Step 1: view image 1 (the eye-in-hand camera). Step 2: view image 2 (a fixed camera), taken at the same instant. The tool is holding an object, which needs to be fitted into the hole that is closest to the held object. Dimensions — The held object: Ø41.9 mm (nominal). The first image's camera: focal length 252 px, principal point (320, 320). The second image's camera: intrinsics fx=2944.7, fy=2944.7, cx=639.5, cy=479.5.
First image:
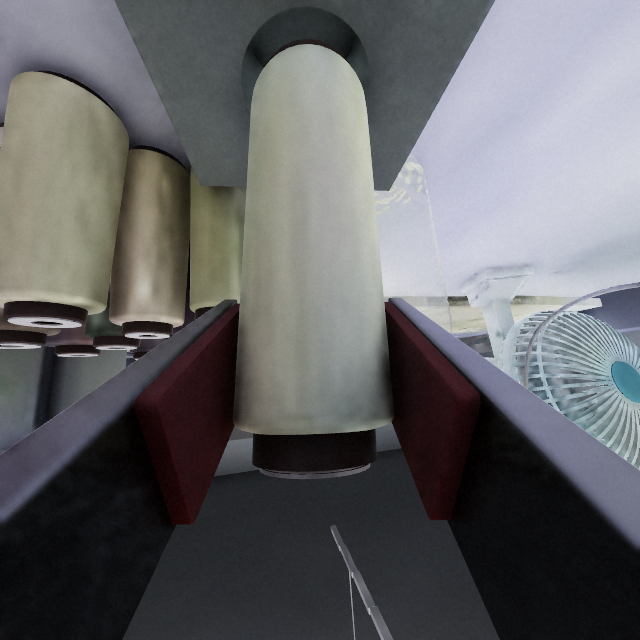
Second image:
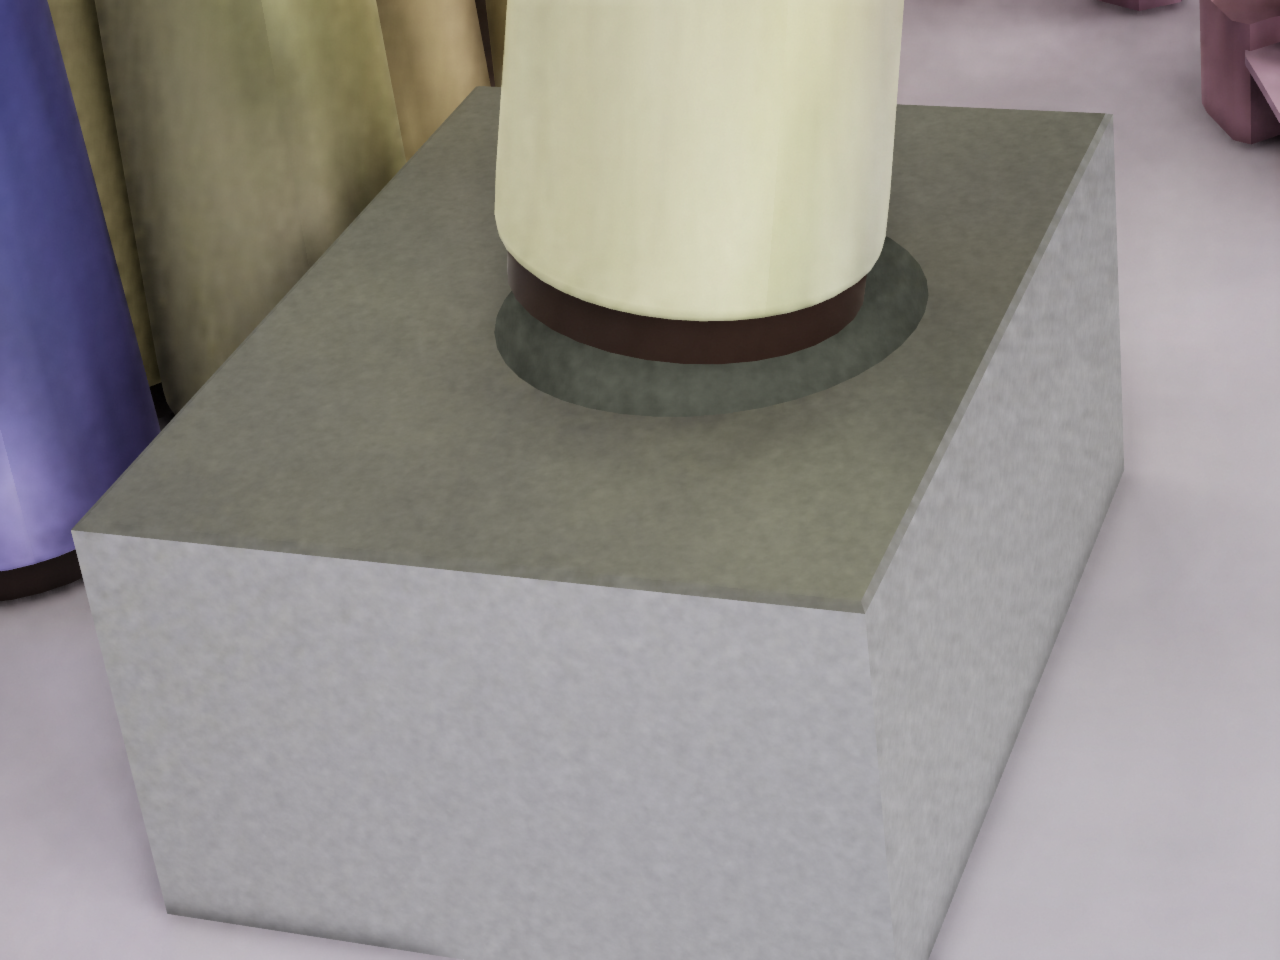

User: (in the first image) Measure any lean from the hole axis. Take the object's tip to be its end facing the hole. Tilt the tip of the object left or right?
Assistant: Left
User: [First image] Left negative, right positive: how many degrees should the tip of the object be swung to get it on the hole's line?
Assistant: -2°
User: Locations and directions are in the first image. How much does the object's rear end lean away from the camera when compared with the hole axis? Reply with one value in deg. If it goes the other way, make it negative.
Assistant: -9
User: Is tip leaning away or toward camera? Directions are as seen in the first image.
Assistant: away
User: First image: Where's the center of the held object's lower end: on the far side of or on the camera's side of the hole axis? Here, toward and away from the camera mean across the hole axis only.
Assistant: Far side
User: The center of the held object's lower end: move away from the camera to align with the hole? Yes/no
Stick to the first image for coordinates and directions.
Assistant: No
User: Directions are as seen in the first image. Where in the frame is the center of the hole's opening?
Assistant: (306, 95)
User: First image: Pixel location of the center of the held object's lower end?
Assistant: (309, 109)
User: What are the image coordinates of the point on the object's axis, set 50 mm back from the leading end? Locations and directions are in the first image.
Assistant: (312, 211)
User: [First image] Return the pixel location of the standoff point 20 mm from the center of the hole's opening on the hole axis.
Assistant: (309, 139)
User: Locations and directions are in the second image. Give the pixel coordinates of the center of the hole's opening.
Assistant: (710, 306)
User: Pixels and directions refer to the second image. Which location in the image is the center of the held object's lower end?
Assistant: (686, 277)
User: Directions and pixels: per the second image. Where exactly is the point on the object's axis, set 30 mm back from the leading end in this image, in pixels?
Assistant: (702, 18)
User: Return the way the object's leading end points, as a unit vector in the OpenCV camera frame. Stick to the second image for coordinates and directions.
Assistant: [-0.05, 0.85, 0.52]
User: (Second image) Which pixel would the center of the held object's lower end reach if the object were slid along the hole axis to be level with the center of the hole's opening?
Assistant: (689, 308)
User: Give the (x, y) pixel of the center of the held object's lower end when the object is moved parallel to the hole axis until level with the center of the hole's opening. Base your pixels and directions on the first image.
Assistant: (308, 101)
